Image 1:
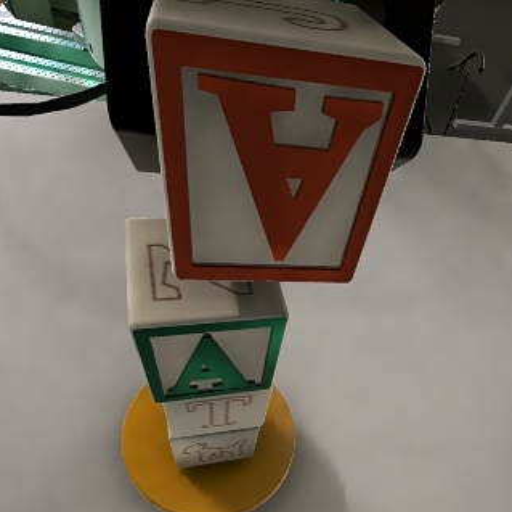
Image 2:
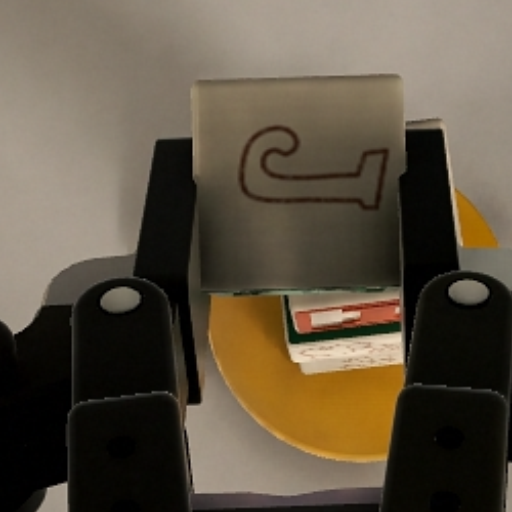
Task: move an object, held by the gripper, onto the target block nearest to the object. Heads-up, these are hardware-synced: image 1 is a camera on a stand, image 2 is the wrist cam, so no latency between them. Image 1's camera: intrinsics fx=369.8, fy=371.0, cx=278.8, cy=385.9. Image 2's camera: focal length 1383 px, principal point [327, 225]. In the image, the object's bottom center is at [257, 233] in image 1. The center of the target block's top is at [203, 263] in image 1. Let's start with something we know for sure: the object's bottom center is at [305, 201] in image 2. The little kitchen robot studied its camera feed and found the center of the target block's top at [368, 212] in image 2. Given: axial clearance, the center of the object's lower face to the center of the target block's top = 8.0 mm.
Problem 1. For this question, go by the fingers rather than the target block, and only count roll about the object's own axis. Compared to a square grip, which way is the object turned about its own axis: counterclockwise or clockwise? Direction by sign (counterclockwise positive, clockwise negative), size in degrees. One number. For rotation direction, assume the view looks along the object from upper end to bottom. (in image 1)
0
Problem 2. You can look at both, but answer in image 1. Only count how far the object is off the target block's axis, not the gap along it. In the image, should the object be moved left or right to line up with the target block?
Left
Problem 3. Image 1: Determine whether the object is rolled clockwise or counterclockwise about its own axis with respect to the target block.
clockwise
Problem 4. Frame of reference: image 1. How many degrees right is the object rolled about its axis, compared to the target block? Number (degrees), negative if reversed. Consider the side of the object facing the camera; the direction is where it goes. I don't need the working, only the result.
-6
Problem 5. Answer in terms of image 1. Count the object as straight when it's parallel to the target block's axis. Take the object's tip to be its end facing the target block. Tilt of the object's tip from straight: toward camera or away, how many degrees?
Toward, 7°
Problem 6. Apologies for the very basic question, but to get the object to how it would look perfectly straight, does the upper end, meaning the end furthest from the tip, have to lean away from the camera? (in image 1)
No
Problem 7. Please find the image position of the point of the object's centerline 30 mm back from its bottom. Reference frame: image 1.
[278, 12]
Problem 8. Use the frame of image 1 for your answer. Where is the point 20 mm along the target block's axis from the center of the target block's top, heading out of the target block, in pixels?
[199, 163]
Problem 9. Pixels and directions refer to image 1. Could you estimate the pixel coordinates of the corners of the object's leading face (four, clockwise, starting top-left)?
[176, 188], [318, 197], [353, 286], [172, 283]
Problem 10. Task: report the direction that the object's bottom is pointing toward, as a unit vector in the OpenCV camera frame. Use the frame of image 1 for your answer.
[-0.13, 0.60, 0.79]
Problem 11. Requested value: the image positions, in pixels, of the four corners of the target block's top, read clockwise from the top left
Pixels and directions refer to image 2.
[268, 136], [444, 114], [470, 291], [289, 313]
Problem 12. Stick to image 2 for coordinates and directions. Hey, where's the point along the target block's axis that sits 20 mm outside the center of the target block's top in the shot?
[370, 186]
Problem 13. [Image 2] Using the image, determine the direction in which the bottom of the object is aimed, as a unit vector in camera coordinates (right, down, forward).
[0.01, 0.07, 1.00]
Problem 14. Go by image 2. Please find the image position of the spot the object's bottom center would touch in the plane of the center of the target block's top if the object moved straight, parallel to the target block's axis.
[306, 211]
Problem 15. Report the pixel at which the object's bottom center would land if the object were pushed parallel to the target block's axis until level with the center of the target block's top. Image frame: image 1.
[254, 266]
